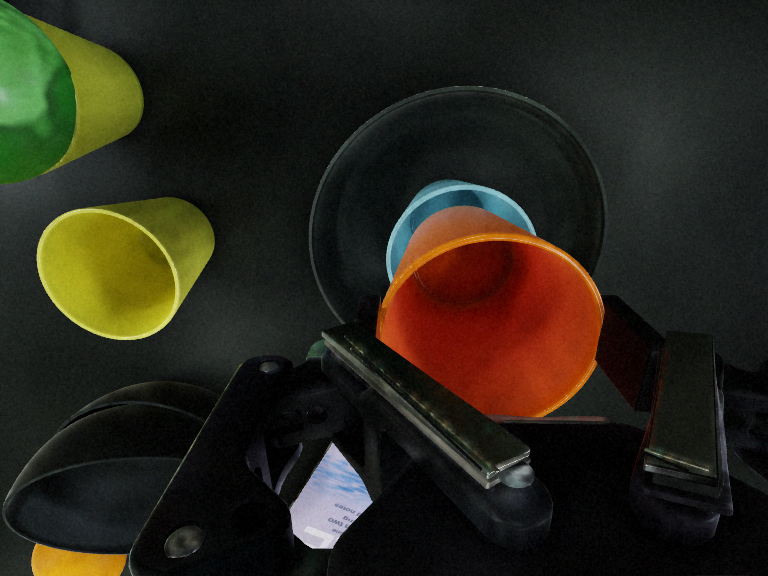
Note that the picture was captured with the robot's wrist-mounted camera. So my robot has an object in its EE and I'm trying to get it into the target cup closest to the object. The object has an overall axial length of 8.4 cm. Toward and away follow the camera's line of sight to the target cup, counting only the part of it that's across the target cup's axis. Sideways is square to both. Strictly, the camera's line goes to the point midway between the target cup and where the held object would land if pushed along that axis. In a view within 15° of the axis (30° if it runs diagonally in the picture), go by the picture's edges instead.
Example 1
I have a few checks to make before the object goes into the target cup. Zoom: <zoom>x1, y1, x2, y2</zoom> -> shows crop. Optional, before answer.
<zoom>280, 50, 590, 360</zoom>
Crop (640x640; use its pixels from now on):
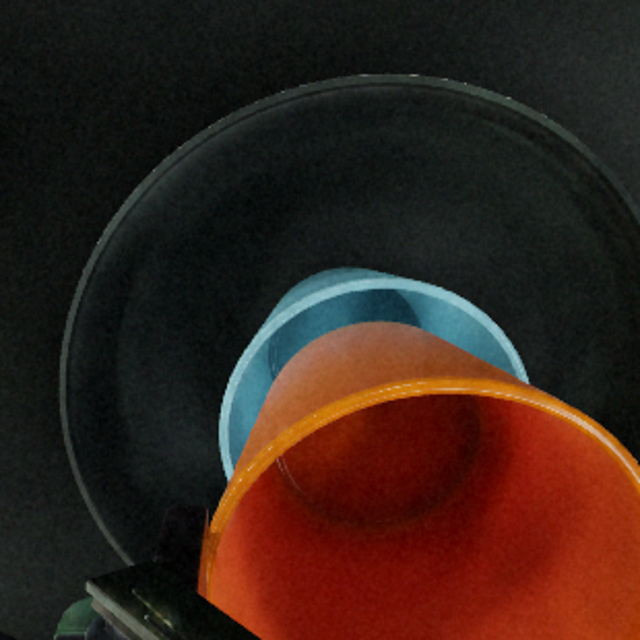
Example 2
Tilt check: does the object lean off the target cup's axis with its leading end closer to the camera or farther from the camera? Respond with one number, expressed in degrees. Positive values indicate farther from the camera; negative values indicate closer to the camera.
-0.9
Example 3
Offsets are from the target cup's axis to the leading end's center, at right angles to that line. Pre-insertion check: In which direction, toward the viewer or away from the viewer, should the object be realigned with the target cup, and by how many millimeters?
Away from the viewer, 2.9 mm
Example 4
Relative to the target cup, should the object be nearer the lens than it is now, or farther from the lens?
Farther
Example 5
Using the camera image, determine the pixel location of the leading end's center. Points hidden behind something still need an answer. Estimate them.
(371, 428)
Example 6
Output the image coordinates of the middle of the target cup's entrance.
(375, 436)
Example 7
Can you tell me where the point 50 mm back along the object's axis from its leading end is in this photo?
(401, 516)
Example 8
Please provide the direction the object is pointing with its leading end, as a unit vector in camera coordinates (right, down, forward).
[0.04, -0.41, 0.91]
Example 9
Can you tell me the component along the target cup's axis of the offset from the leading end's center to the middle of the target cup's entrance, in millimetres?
1.4 mm
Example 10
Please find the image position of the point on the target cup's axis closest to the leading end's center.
(376, 438)
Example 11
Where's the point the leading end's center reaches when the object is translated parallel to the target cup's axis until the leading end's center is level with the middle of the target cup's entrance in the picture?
(371, 426)
